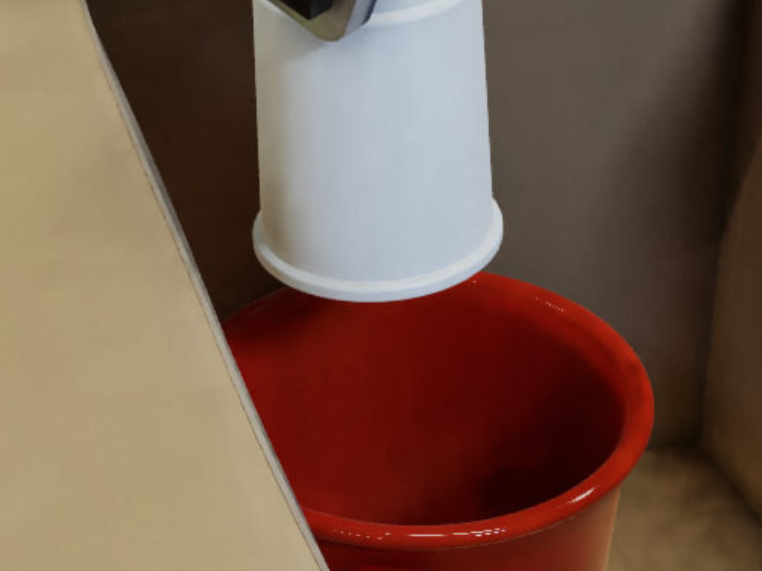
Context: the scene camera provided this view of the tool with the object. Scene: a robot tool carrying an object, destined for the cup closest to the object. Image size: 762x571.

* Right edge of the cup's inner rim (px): [632, 387]
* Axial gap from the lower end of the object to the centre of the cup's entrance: 31 mm
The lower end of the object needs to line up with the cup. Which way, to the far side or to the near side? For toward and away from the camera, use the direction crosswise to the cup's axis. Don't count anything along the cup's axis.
Near side
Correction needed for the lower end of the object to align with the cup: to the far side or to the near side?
Near side
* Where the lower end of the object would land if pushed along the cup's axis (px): [377, 378]
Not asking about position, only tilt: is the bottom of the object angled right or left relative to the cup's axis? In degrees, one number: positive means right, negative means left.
2
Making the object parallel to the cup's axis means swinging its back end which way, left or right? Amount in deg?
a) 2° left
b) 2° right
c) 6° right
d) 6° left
b
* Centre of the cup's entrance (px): [413, 386]
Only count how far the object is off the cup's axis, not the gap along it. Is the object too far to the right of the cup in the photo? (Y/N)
N
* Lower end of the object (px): [377, 240]
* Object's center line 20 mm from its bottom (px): [373, 143]
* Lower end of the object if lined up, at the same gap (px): [414, 247]
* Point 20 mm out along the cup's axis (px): [413, 298]
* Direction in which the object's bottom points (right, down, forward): [0.08, 0.83, 0.56]
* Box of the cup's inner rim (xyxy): [198, 273, 631, 522]
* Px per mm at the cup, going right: 5.3
